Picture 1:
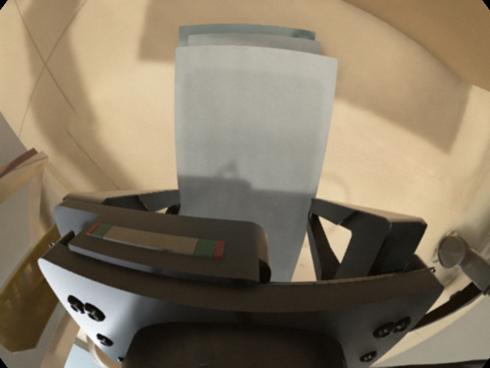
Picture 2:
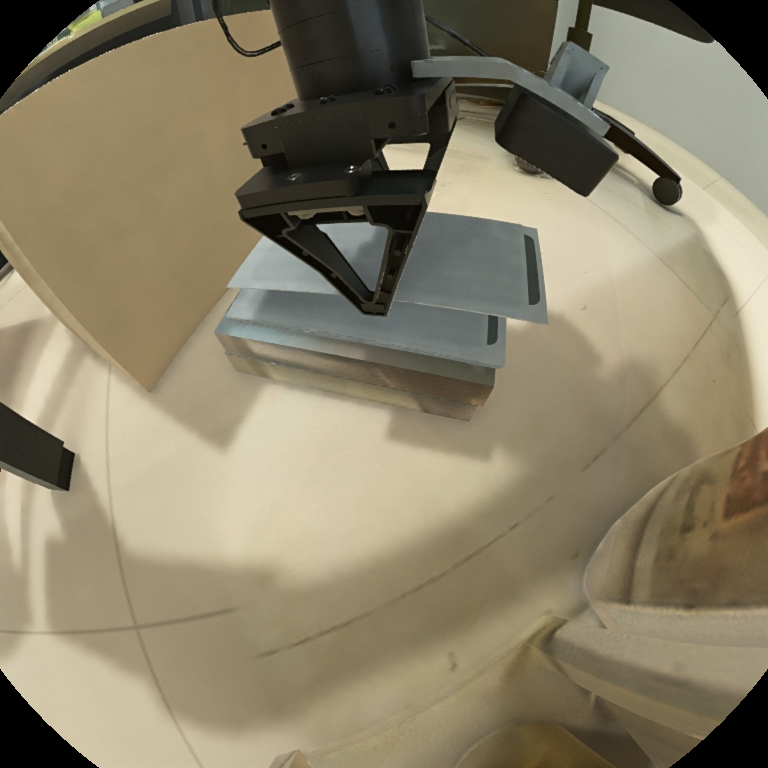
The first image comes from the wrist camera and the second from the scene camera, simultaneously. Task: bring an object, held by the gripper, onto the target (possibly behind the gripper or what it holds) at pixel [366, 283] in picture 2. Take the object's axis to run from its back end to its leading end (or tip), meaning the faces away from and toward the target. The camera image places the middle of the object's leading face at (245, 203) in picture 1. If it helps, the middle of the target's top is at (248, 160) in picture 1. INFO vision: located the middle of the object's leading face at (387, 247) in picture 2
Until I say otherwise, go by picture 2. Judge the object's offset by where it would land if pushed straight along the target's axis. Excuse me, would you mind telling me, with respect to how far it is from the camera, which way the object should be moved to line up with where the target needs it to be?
Farther from the camera
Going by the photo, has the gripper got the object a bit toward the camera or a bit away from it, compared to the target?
A bit toward the camera, 4 mm.
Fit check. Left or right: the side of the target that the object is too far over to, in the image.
Right
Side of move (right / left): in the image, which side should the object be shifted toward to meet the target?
Left
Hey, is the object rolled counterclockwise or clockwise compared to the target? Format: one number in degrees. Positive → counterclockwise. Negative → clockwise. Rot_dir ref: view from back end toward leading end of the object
-1
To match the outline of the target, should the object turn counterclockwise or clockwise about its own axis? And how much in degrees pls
1 degree counterclockwise
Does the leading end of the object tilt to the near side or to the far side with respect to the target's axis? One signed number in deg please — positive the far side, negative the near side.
0
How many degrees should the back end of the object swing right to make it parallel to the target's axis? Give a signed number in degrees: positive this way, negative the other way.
5
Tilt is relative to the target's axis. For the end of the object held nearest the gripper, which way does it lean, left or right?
left
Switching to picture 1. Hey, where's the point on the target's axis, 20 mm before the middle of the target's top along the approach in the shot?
(247, 173)
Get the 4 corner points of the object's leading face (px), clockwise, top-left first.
(176, 47), (336, 58), (286, 291), (192, 283)
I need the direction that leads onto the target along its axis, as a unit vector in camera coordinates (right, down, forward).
[0.04, -0.50, 0.87]
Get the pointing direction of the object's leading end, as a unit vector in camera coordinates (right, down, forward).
[0.05, -0.43, 0.90]
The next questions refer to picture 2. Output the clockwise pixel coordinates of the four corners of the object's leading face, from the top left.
(284, 210), (536, 229), (548, 325), (226, 287)
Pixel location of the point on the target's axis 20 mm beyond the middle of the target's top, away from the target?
(364, 260)
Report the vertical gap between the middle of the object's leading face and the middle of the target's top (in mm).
32
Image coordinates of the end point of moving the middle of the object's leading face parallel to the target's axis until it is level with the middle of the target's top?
(387, 287)
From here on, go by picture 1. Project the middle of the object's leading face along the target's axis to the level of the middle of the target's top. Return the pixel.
(247, 177)
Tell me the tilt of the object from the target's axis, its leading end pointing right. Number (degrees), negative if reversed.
1
